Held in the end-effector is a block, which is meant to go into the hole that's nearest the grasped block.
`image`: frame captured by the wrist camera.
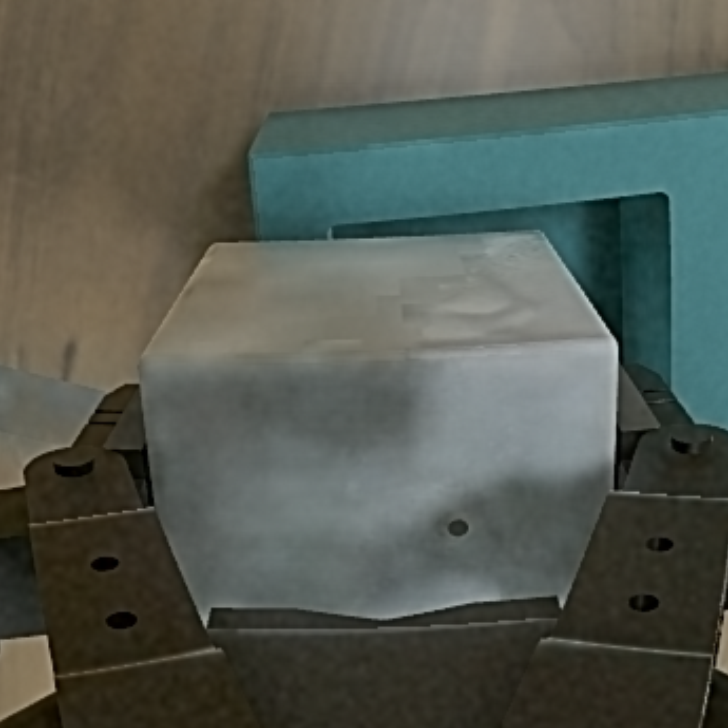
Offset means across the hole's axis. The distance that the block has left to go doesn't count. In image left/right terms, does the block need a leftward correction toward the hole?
No

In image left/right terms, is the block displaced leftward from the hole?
Yes

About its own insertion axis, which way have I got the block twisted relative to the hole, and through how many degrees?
Clockwise, through 2 degrees.

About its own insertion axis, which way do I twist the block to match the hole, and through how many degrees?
Counterclockwise, through 2 degrees.

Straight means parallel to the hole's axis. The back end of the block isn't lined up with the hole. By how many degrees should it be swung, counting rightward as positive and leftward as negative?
+2°

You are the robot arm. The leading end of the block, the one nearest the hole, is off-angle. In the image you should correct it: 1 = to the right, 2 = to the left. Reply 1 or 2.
2

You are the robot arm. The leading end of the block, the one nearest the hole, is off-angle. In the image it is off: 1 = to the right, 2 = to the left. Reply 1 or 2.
1
